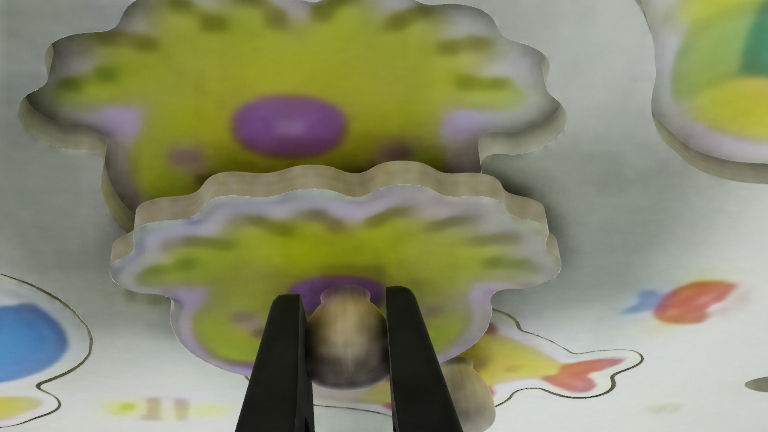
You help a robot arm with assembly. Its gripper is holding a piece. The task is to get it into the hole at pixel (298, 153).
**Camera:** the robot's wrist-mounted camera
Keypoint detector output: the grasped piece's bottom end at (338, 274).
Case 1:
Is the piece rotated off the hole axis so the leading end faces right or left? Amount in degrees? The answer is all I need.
left, 1°

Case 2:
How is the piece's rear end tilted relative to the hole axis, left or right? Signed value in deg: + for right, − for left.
1

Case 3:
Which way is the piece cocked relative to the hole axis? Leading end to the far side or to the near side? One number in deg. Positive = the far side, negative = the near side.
0

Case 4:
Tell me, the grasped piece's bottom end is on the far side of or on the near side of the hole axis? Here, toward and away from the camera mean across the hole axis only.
far side

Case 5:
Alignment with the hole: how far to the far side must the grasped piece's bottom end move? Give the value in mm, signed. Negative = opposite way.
-24.0

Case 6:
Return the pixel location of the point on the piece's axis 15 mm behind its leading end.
(341, 374)

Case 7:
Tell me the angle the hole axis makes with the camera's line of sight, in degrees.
53°

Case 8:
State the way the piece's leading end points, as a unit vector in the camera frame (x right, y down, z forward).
[-0.06, -0.83, 0.55]

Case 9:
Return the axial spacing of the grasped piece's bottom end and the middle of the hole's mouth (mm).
2.9 mm

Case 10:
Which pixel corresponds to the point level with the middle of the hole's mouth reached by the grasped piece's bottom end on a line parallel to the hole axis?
(337, 256)

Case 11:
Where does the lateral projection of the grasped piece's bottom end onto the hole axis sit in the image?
(298, 173)
